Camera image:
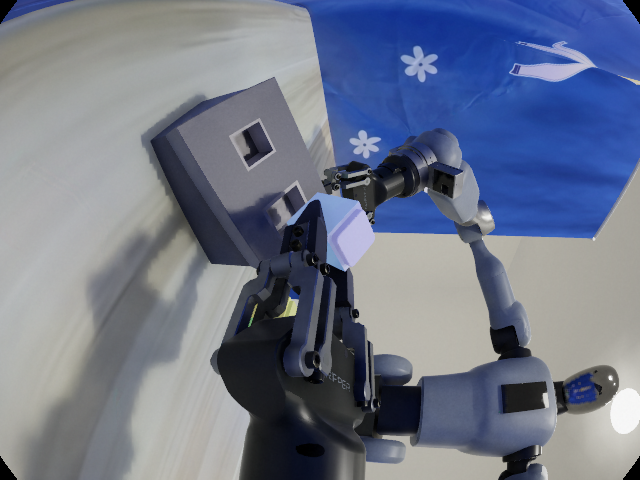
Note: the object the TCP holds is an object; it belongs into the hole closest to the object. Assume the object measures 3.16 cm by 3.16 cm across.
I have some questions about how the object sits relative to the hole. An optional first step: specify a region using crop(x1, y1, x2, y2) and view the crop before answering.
crop(230, 110, 390, 270)
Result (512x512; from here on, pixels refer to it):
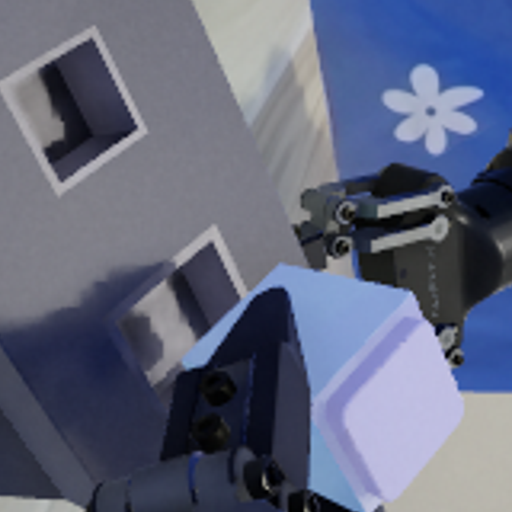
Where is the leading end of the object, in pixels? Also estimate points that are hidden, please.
(263, 362)
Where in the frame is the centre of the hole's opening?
(195, 335)
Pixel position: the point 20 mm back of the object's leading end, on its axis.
(325, 384)
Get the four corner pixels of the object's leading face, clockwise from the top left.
(179, 359), (280, 262), (335, 365), (247, 459)
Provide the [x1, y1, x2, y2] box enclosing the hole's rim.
[114, 239, 264, 432]
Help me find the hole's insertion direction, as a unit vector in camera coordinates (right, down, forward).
[-0.71, -0.17, 0.69]
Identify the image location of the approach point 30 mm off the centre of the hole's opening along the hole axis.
(283, 350)
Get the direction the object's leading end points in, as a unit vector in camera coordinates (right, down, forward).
[-0.65, -0.26, 0.72]
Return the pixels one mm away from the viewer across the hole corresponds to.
3.2
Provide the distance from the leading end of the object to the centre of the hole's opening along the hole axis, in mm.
22.6 mm
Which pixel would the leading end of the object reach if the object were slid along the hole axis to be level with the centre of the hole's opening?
(198, 350)
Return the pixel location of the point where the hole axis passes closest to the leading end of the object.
(259, 346)
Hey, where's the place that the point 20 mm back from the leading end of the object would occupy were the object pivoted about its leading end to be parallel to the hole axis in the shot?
(330, 375)
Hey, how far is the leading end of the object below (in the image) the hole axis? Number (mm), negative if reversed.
3.4
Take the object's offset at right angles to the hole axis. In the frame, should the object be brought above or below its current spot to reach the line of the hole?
Above
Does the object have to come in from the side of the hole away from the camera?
Yes
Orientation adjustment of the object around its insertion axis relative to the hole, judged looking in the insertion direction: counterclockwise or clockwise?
clockwise
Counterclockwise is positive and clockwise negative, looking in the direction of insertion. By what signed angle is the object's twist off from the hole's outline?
+5°
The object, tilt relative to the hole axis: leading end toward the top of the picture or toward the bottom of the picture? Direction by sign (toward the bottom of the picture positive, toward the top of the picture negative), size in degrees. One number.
-6
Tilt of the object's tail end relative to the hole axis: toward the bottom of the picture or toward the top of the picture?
Down
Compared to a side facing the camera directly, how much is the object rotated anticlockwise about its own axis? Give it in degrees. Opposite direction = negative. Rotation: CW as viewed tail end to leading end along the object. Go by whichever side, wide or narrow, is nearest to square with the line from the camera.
-32
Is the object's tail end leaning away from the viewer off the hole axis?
No
